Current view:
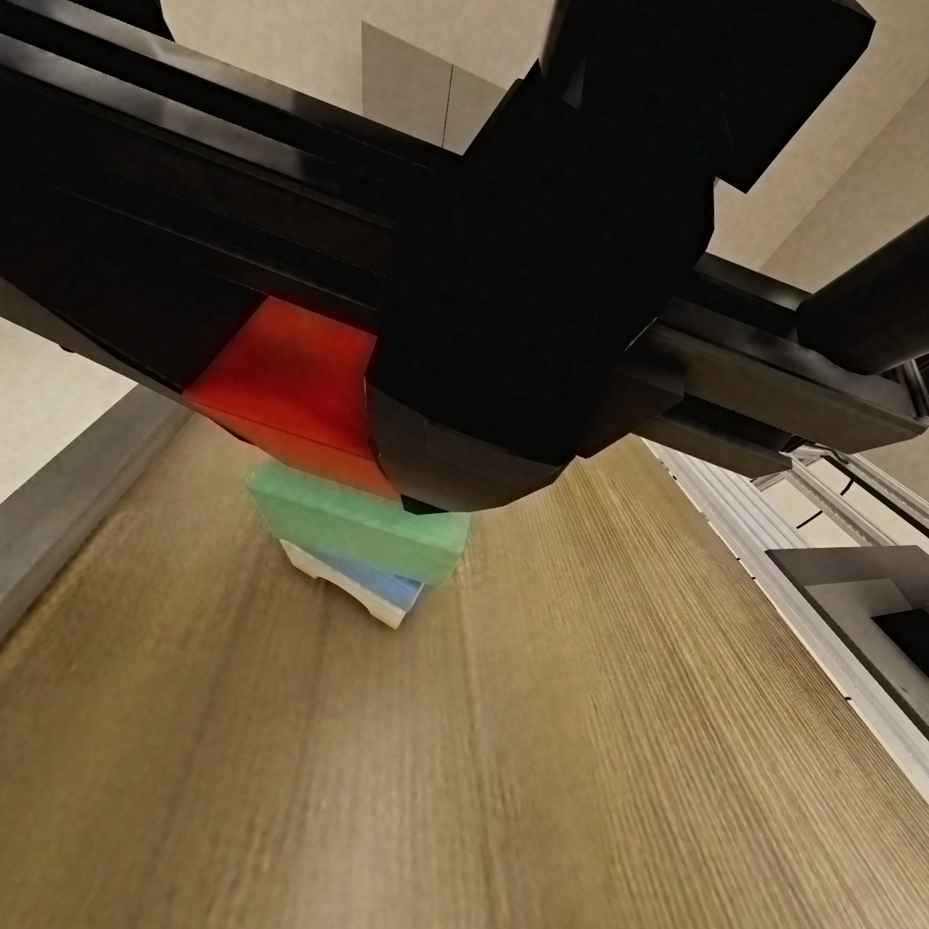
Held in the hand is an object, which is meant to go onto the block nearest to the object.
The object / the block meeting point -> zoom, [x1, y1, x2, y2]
[80, 230, 550, 700]
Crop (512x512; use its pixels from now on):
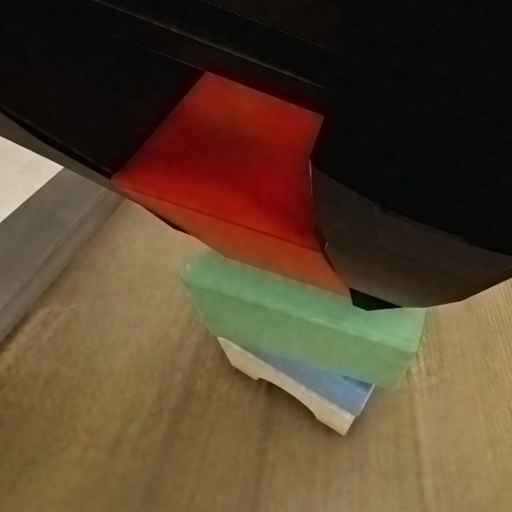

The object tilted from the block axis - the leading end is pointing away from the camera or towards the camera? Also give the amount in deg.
21° away

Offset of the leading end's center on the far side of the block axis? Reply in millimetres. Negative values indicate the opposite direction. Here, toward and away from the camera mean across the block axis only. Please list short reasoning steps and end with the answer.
Leading end at (317, 221), block at (325, 268)
Gap along the axis ≈ 14.8 mm
Pushed straight on, it lands at (317, 262)
Its miss has a component of 5.7 px away from the camera
Scale that way ≈ 2.96 px/mm
Offset = 5.7 / 2.96 = 1.9 mm
Final answer: 1.9

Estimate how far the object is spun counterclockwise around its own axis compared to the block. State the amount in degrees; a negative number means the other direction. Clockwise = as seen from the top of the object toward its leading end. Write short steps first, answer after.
Across its leading end, its midline runs from (256, 201) to (377, 241)
Matched to the block, that would run from (256, 201) to (378, 241)
So it's rolled about 1° clockwise
Final answer: -1

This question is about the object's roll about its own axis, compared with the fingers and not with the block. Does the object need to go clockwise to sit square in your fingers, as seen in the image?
Yes

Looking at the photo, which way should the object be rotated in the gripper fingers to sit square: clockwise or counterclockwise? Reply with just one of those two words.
clockwise

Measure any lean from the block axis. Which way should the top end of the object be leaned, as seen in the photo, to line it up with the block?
Right

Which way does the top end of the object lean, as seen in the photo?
Left

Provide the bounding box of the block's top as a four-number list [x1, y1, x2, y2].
[173, 200, 438, 353]

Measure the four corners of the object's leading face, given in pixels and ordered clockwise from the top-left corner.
(284, 153), (397, 191), (355, 300), (224, 257)

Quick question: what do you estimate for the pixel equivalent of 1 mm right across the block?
4.0

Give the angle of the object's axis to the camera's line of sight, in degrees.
27
